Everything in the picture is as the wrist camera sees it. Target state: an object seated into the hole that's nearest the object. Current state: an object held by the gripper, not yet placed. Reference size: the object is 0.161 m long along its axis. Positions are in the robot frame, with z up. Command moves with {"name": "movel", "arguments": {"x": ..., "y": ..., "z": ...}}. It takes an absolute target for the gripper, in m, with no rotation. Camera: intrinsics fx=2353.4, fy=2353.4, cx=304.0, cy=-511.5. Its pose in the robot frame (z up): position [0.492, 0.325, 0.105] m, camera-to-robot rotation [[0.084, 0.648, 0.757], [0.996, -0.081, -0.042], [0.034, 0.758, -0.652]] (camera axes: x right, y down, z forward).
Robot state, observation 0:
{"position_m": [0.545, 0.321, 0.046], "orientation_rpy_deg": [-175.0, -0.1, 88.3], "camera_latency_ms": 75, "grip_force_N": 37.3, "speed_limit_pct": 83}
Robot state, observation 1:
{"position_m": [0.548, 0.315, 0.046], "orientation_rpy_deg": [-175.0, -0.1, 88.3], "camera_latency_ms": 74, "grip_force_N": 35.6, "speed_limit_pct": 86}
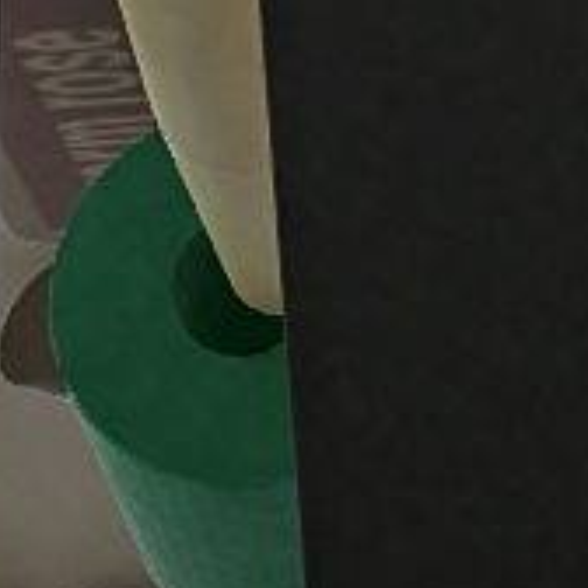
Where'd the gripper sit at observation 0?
[0.545, 0.321, 0.046]
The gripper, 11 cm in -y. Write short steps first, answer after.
Now at [0.548, 0.315, 0.046]
Move by [0.000, -0.110, 0.000]
x: 0.548 + 0.000 = 0.548
y: 0.315 - 0.110 = 0.205
z: 0.046 + 0.000 = 0.046
Answer: {"name": "movel", "arguments": {"x": 0.548, "y": 0.205, "z": 0.046}}
